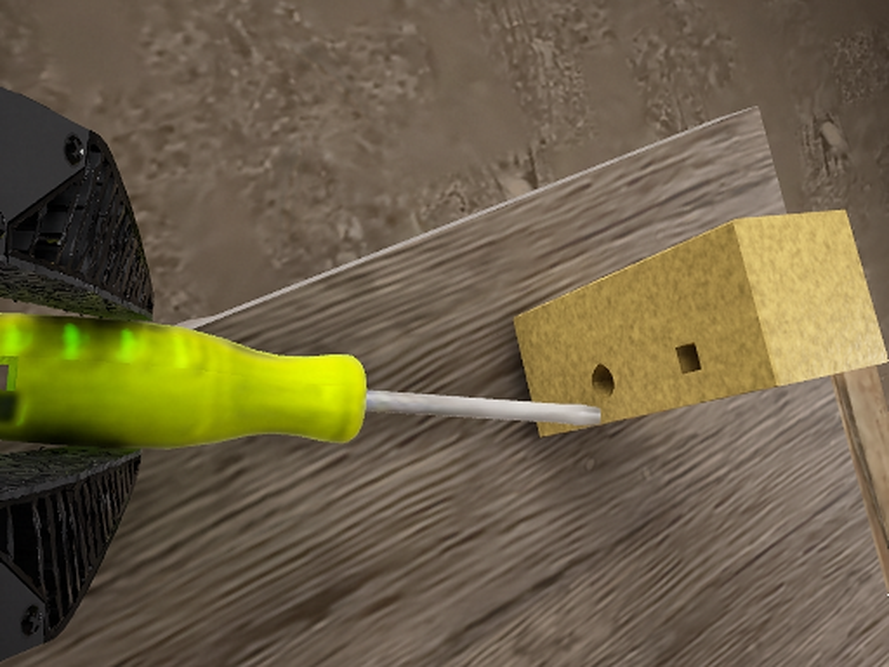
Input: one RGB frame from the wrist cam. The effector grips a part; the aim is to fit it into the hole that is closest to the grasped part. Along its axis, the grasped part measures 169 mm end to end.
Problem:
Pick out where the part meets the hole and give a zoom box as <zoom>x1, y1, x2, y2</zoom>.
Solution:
<zoom>470, 330, 650, 510</zoom>
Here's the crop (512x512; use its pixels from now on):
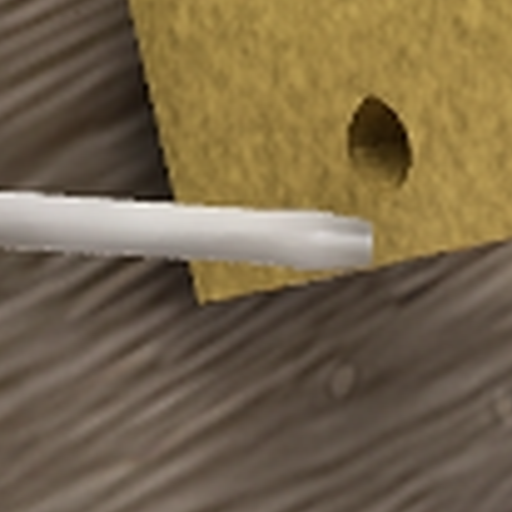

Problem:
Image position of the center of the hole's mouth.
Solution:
(378,148)

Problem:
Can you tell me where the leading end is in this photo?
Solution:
(369,244)

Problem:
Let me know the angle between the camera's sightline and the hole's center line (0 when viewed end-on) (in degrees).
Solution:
51 degrees

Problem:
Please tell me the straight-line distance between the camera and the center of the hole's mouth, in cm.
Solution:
25.3 cm

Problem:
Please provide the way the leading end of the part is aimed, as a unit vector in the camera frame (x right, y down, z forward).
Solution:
[0.87, 0.10, 0.48]

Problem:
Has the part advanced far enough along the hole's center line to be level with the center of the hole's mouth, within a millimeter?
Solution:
yes

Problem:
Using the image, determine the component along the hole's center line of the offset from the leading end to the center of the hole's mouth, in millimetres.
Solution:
1 mm

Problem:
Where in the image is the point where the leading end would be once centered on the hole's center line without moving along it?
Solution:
(374,149)

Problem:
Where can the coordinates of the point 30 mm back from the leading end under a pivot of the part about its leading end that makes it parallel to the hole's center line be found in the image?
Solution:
(115,298)

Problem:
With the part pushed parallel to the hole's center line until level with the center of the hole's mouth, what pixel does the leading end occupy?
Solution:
(373,243)

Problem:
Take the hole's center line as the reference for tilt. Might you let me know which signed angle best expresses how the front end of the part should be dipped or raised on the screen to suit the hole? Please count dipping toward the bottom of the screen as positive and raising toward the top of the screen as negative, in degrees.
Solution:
-12°

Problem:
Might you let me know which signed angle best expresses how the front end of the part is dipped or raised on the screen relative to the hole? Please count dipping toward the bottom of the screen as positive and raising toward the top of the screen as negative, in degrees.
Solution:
+12°

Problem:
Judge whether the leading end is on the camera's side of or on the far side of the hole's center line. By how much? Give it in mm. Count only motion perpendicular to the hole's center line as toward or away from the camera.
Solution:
far side, 4 mm
